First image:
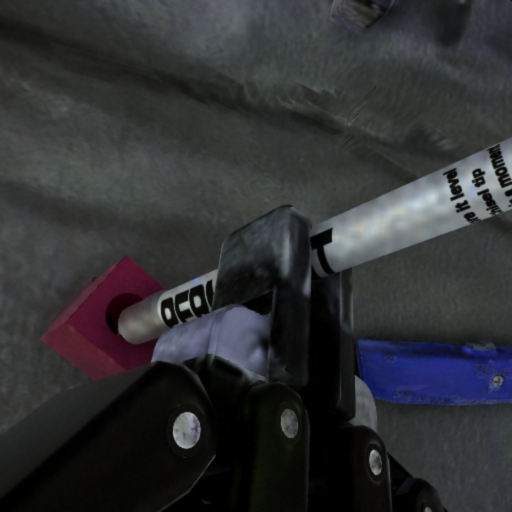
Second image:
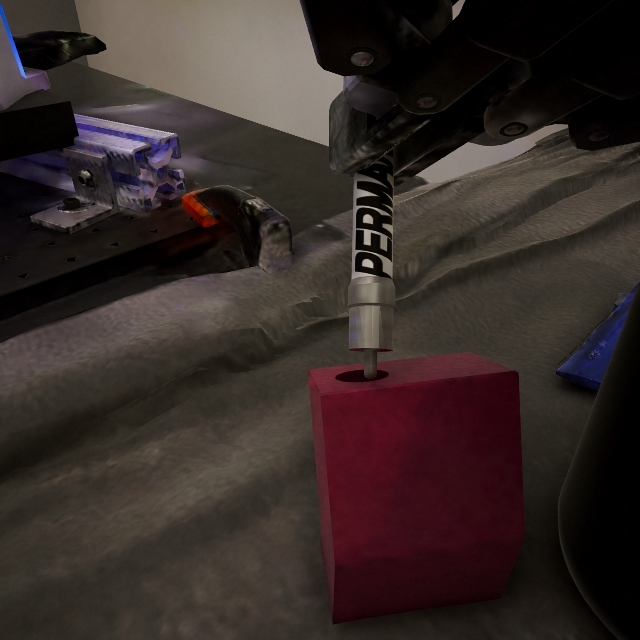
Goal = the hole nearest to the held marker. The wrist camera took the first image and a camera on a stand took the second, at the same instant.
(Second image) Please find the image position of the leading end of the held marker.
(370, 379)
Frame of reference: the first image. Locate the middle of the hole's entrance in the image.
(128, 315)
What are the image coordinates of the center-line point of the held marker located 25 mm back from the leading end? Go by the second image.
(371, 284)
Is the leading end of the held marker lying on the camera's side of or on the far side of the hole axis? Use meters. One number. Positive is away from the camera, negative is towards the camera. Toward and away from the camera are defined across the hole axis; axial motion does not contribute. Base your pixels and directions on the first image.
-0.0042
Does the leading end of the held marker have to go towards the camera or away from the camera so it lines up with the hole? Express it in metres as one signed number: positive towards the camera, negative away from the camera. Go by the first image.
-0.0042
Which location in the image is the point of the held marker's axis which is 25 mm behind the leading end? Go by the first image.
(171, 310)
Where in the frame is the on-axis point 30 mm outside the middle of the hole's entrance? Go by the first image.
(165, 297)
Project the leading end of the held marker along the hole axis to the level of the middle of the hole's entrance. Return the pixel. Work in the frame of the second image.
(370, 379)
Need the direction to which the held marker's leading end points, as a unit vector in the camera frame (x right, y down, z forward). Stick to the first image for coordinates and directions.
[-0.73, 0.32, 0.60]
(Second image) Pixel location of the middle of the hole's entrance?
(361, 375)
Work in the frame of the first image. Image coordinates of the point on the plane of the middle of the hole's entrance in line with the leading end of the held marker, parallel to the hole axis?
(120, 330)
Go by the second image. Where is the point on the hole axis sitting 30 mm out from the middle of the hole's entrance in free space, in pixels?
(353, 263)
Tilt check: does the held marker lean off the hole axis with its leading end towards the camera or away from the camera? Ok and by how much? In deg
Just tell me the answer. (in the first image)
16.4° towards
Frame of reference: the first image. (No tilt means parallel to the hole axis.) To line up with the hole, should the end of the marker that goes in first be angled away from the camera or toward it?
away
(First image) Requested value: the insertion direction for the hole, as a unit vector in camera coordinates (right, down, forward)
[-0.54, 0.26, 0.80]
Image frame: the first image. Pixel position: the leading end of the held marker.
(120, 330)
